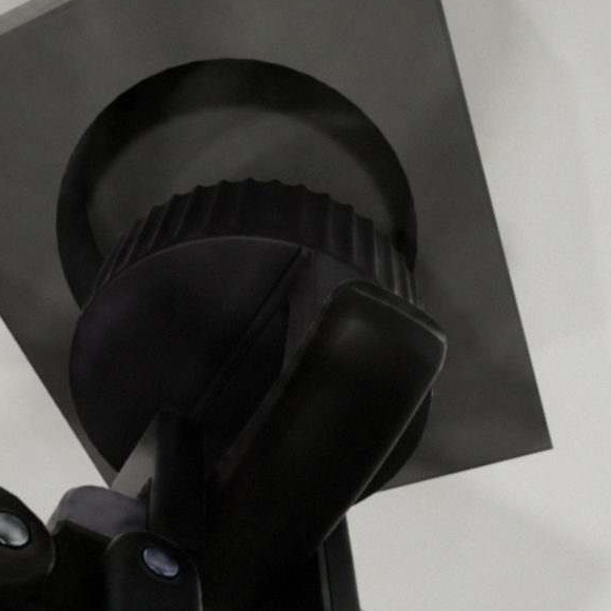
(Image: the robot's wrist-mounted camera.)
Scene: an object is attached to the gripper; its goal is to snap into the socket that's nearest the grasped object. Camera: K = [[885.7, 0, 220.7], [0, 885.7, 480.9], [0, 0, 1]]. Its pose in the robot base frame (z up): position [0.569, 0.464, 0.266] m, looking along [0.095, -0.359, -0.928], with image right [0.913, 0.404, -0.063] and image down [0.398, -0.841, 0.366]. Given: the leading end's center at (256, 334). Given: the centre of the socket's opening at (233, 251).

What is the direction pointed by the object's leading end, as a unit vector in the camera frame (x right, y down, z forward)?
[0.12, -0.68, 0.72]

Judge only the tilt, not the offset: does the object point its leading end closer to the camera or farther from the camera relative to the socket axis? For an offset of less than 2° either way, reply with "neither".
Closer

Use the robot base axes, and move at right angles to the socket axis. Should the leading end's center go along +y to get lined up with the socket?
Yes

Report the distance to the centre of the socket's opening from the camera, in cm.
18.4 cm

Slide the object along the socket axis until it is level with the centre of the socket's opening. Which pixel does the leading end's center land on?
(258, 320)

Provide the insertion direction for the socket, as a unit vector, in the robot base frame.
[-0.08, 0.30, -0.95]

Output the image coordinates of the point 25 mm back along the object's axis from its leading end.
(244, 410)

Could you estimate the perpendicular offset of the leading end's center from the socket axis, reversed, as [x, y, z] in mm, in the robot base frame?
[-10.7, 11.4, 4.5]

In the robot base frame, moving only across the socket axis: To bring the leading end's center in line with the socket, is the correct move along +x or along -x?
-x

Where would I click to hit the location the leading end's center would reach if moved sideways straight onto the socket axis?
(230, 264)

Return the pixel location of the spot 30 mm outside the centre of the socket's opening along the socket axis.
(217, 325)

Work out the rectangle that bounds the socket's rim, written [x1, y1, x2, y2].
[56, 58, 416, 400]

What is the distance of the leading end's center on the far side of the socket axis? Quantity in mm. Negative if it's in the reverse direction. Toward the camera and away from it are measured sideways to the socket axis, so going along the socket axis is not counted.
14.3

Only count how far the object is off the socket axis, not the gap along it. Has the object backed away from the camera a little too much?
Yes

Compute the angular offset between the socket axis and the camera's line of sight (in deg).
25

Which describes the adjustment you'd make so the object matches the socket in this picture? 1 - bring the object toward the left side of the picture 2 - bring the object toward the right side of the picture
1

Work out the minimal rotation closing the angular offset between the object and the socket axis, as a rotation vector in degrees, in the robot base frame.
[-4, -1, 0]
